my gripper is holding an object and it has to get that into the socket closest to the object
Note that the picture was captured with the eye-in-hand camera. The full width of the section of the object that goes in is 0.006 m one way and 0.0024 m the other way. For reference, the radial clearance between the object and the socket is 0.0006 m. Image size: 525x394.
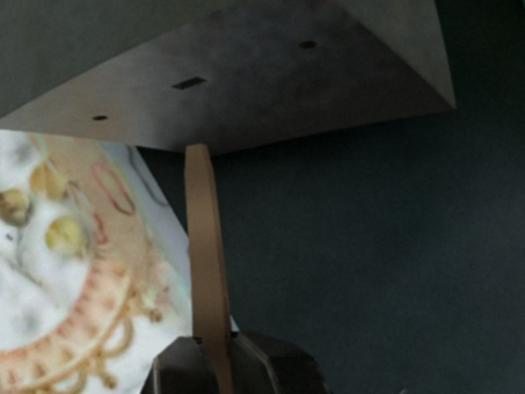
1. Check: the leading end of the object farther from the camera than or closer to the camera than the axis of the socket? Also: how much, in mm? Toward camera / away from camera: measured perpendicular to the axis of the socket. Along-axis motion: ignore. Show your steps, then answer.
Leading end at [196, 145], socket at [189, 83]
Gap along the axis ≈ 13.1 mm
Pushed straight in, it lands at [189, 84]
Its miss has a component of 1.4 px farther from the camera
Scale that way ≈ 1.64 px/mm
Offset = 1.4 / 1.64 = 0.9 mm
=> farther, 0.9 mm
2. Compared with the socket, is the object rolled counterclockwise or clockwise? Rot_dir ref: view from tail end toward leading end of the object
clockwise
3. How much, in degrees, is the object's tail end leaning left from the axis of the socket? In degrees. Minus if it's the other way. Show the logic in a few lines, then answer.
Leading end at [196, 145]
30 mm back along its center line: [210, 295]
If it were straight, that would be at [210, 296]
The difference has a component of 0.1 px left
At about 5.08 px/mm, that's 0.1 / 5.08 = 0.0 mm
Its tail end leans asin(0.0 / 30) = 0° that way
=> 0
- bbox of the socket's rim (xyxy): [169, 76, 208, 90]
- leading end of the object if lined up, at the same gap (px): [195, 144]
